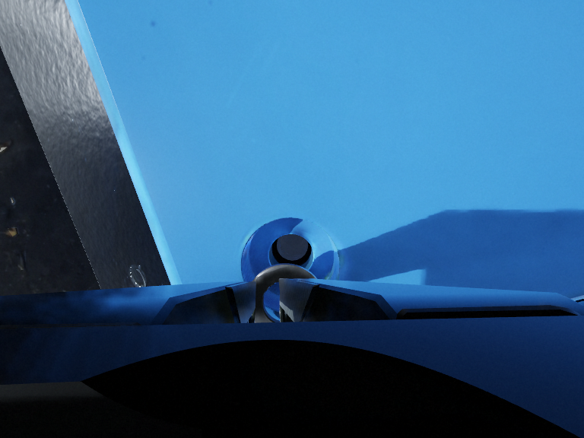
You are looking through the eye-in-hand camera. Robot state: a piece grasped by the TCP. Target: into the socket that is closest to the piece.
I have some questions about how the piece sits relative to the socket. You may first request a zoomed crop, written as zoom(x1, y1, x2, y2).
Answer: zoom(140, 110, 370, 340)
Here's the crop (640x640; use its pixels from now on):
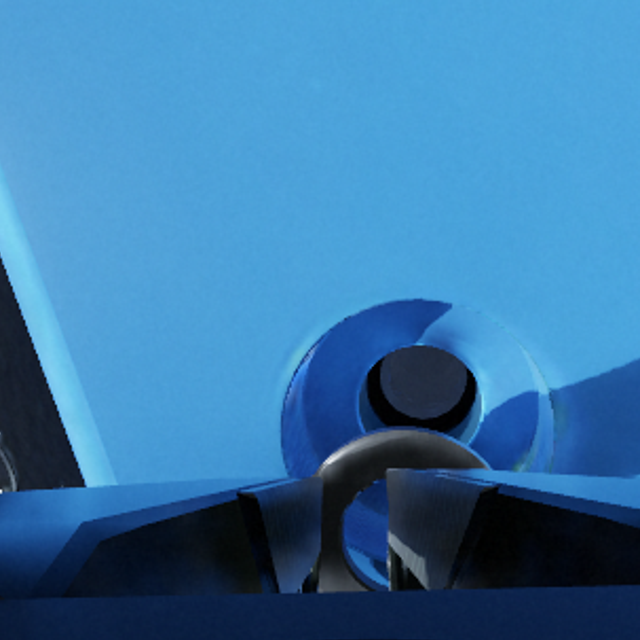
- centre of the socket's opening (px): (418, 435)
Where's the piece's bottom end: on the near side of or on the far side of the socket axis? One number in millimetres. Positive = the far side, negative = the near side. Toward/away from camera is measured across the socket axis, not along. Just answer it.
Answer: +11.5
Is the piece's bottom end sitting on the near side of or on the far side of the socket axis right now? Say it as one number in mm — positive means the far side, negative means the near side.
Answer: +11.5
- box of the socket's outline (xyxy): [281, 300, 554, 564]
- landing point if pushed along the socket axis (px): (407, 510)
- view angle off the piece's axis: 26°
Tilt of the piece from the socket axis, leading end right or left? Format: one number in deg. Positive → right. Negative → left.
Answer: +1
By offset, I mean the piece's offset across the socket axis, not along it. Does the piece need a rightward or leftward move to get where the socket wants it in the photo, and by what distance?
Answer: Rightward, 0.7 mm
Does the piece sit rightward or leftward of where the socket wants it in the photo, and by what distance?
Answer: Leftward, 0.7 mm
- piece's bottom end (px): (405, 529)
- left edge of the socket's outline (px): (281, 424)
